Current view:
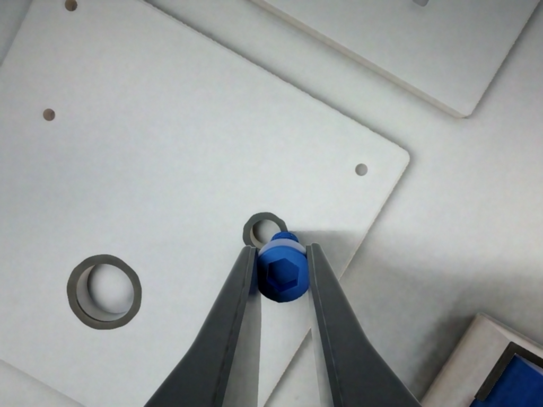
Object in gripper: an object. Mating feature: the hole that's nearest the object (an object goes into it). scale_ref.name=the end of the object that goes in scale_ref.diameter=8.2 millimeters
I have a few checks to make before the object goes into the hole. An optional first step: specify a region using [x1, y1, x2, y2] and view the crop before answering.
[230, 190, 330, 290]
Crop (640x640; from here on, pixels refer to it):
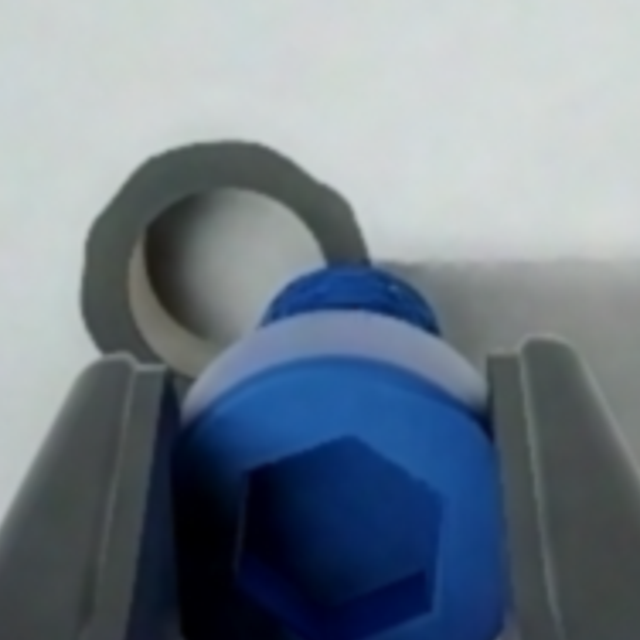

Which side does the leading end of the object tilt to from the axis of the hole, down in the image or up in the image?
up

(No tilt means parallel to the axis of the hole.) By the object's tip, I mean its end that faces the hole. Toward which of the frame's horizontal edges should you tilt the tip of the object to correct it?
Toward the bottom edge

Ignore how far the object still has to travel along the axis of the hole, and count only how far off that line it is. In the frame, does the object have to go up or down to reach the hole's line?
It has to go up in the frame.

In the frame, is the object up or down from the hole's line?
It's down from the line in the frame.

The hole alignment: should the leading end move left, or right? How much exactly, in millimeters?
5.3 mm left

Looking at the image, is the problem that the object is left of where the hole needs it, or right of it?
It's right of it.
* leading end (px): [348, 355]
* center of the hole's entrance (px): [227, 288]
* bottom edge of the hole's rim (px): [227, 389]
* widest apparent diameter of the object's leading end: 194 px
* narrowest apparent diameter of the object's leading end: 186 px
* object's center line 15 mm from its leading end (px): [343, 443]
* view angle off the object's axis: 13 deg
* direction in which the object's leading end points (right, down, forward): [0.04, -0.14, 0.99]

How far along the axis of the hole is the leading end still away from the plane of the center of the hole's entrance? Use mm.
Unclear when looking along the axis: probably 0 to 13 mm. A side view would settle it.
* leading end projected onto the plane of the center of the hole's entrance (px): [348, 350]
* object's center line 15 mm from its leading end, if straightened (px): [343, 429]
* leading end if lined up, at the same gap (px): [225, 293]
